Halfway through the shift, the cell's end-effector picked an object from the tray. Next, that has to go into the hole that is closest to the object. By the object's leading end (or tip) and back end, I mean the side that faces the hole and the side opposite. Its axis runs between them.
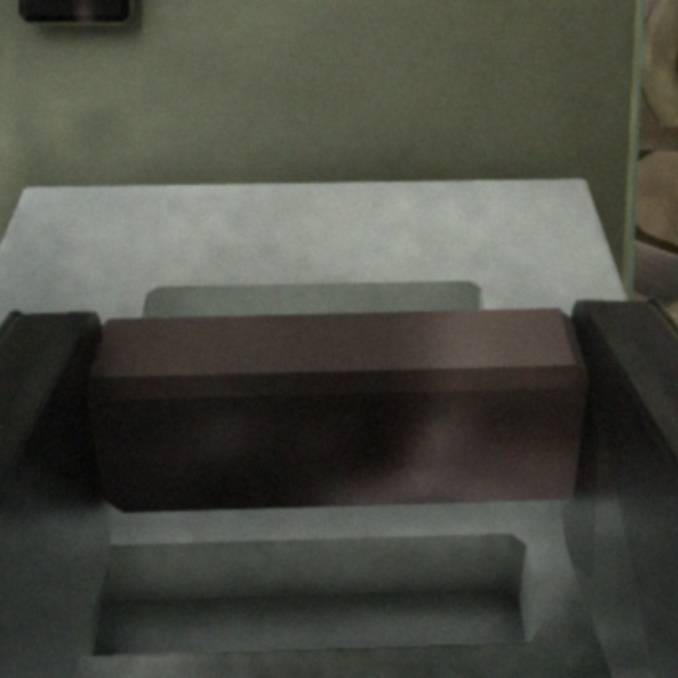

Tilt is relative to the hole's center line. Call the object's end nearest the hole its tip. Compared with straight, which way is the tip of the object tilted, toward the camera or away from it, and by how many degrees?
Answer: Toward the camera, 3.0°
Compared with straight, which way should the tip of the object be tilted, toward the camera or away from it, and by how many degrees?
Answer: Away from the camera, 3.0°
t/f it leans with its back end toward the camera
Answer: false
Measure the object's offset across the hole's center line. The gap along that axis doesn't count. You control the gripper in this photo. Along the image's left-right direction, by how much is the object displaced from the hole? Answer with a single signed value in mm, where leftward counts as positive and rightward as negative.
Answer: -3 mm
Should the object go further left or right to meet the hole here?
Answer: left
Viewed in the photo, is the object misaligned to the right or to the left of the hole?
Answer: Right
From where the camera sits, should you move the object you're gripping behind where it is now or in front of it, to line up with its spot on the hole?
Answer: In front
